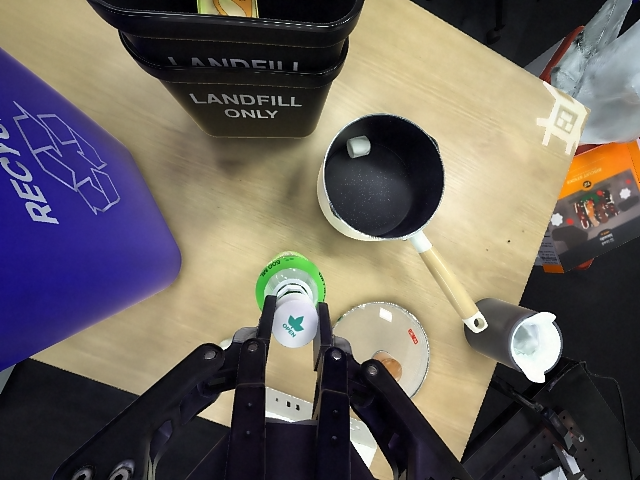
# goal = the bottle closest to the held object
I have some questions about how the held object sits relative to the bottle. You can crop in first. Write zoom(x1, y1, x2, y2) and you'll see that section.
zoom(250, 270, 350, 370)
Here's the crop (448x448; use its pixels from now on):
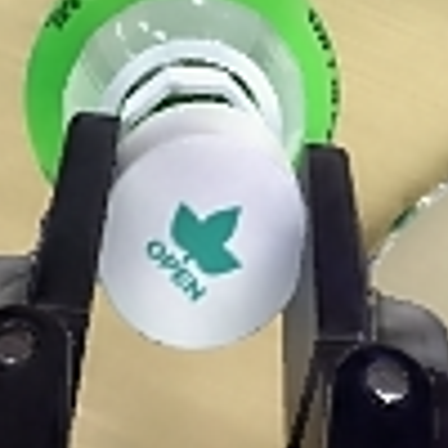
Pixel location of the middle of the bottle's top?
[192, 158]
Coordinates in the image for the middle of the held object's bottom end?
[199, 198]
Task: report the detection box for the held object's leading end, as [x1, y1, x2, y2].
[102, 101, 295, 295]
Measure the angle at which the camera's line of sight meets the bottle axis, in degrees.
14°
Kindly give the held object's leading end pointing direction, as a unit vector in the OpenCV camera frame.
[-0.13, 0.02, 0.99]
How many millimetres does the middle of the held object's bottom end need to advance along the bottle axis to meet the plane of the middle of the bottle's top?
Hard to tell when looking along the axis: roughly 0 to 5 mm. A look from the side would help.
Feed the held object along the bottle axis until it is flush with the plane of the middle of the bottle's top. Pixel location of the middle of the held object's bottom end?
[198, 194]
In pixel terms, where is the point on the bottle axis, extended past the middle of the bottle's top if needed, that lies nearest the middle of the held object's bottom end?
[192, 162]
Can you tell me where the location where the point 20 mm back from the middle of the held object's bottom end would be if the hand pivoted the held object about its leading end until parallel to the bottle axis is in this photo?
[203, 238]
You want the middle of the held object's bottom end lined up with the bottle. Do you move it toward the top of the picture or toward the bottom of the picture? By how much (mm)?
Up, 5.6 mm
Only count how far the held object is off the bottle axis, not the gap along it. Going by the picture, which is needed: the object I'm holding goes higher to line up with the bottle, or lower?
higher
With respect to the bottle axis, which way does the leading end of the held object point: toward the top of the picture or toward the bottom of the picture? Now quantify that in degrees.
0°
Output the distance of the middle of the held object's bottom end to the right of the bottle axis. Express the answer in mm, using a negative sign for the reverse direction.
1.0
